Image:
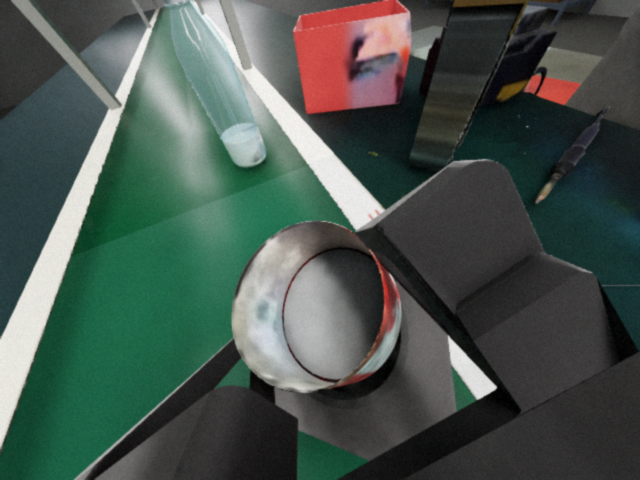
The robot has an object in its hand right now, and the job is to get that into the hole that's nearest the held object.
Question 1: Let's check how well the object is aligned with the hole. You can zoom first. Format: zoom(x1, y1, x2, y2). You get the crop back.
zoom(200, 200, 480, 480)
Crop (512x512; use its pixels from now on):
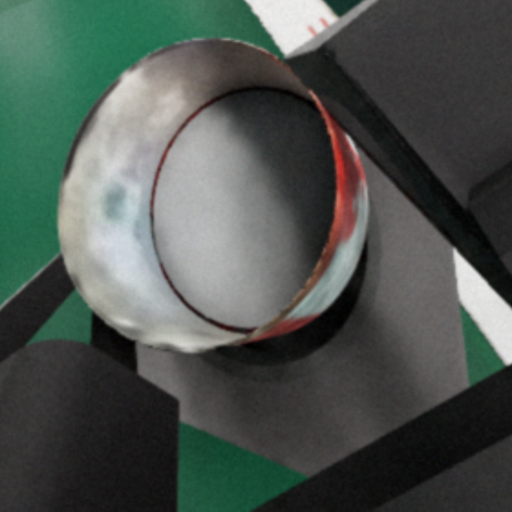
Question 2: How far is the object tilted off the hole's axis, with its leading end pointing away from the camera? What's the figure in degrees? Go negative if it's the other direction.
-6
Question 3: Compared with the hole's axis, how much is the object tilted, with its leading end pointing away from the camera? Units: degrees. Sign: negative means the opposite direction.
-6
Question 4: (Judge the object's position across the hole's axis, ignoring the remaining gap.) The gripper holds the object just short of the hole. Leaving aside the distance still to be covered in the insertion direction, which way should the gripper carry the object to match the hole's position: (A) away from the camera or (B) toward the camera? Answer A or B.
A
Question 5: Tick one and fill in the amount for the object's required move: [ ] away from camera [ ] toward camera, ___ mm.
Away from camera, 1.4 mm
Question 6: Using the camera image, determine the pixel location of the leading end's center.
[243, 192]
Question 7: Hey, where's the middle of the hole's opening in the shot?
[248, 227]
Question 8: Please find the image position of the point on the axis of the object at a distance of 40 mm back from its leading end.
[175, 166]
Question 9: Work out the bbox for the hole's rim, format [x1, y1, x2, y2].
[156, 123, 367, 365]
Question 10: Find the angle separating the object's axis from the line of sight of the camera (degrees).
30°
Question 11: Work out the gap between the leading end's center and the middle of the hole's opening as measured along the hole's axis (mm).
16.2 mm
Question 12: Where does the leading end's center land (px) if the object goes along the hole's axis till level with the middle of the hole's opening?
[258, 199]
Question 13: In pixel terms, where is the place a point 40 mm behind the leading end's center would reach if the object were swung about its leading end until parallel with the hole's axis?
[187, 169]
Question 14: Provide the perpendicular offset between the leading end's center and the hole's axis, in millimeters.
10.9 mm
